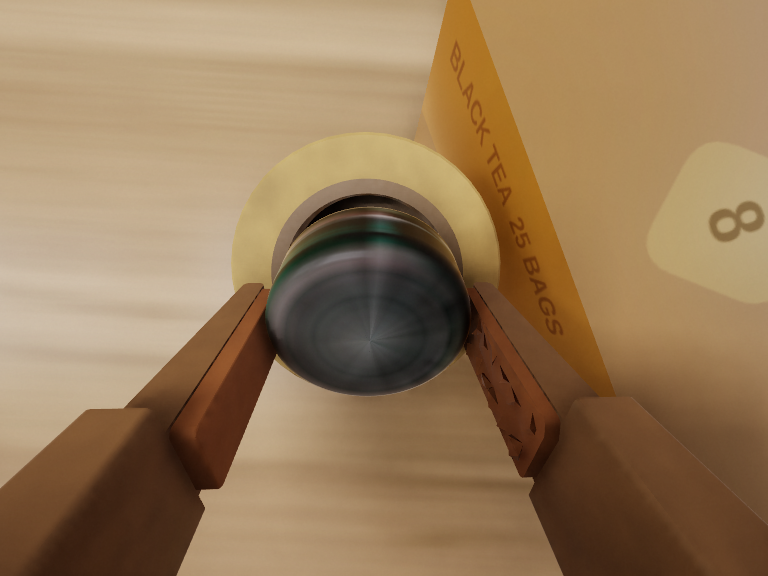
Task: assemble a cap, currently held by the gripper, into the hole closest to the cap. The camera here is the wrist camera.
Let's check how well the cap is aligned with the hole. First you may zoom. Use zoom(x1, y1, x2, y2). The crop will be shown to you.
zoom(240, 140, 540, 440)
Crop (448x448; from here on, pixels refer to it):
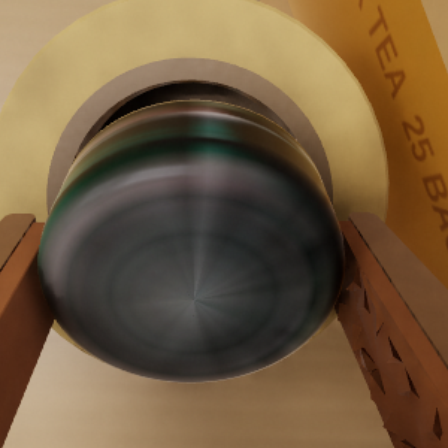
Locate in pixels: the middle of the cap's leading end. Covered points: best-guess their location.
(195, 225)
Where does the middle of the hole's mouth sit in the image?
(191, 209)
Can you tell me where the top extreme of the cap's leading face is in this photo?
(193, 97)
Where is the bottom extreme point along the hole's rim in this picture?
(193, 320)
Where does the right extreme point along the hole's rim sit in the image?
(313, 207)
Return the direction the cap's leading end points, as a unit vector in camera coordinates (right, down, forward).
[-0.04, -0.57, 0.82]
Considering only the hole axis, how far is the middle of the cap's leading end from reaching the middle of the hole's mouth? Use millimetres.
Hard to tell when looking along the axis: probably 3 to 14 mm. A look from the side would settle it.
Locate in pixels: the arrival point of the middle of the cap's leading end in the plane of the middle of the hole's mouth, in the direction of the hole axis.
(195, 211)
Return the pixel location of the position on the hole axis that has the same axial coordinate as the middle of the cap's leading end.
(191, 222)
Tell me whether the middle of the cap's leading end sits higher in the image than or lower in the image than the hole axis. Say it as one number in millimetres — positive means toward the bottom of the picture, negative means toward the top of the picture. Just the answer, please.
0.5
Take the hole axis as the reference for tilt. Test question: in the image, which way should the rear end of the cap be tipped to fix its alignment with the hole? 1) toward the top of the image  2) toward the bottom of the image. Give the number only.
1
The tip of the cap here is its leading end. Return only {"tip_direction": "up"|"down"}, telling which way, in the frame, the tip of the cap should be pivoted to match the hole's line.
{"tip_direction": "down"}
